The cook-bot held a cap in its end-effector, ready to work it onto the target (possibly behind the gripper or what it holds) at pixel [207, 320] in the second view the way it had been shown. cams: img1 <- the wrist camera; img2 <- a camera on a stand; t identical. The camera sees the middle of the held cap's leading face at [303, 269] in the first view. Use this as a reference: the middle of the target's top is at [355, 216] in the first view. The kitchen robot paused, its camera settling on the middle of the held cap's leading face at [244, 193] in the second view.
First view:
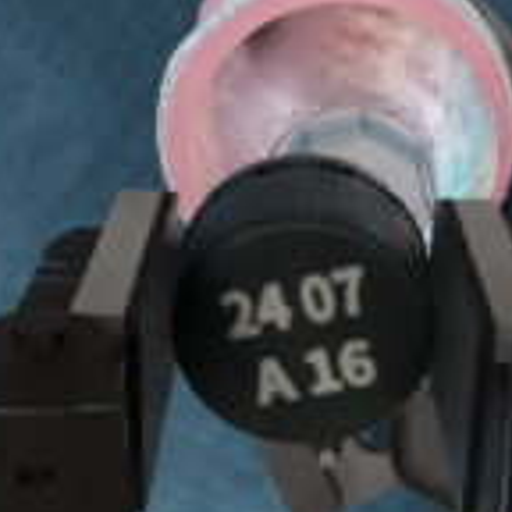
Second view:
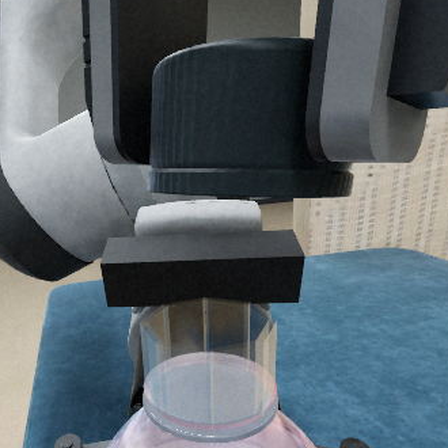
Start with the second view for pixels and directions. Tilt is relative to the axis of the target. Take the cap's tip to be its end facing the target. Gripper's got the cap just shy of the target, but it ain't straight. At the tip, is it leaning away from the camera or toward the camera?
Toward

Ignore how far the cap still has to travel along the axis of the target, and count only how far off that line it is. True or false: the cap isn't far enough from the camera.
True

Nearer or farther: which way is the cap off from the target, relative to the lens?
Nearer

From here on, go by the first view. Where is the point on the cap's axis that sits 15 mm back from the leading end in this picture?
[304, 324]

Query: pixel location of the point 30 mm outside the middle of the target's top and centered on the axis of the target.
[370, 283]

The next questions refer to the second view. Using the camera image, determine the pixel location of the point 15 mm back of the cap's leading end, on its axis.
[251, 92]

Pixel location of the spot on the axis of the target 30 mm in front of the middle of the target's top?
[202, 157]

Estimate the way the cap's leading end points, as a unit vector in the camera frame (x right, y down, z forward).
[-0.01, 0.97, 0.25]

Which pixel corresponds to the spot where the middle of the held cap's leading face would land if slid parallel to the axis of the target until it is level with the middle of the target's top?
[243, 330]

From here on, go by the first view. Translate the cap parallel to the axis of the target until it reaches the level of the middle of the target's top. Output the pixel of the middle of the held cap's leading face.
[300, 217]

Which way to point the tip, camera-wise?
Away from the camera.
